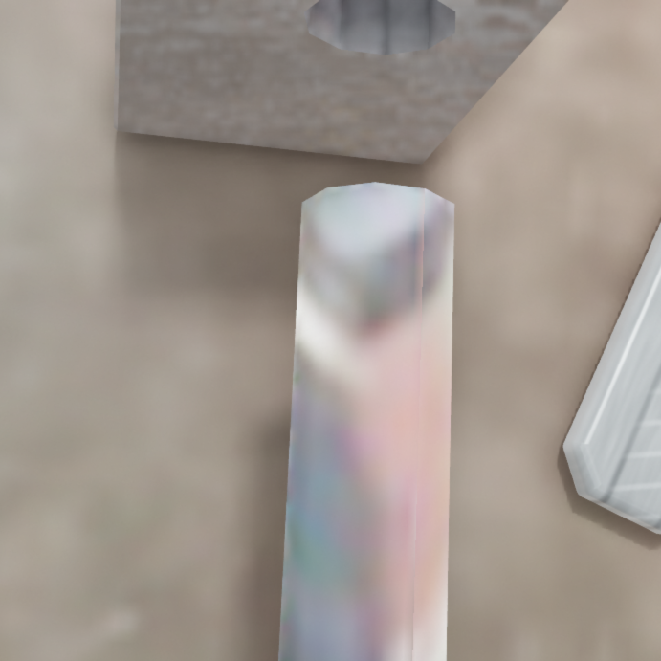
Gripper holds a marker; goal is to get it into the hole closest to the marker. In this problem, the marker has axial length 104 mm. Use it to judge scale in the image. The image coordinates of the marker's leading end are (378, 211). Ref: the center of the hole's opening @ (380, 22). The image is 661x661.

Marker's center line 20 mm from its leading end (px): (371, 425)
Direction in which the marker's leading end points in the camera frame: [0.04, -0.97, 0.23]
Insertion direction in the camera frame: [0.03, -0.99, 0.14]
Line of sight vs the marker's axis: 69°
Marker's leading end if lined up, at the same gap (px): (373, 221)
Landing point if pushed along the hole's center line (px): (385, 7)
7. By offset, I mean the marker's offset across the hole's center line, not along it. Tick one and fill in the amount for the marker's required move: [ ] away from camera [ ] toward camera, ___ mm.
Away from camera, 3.3 mm
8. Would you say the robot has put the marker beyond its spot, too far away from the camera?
No
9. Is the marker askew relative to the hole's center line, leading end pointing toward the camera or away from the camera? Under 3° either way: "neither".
Away
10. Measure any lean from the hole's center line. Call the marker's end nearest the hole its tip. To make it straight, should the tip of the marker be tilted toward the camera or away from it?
The tip should be tilted 5° toward the camera.
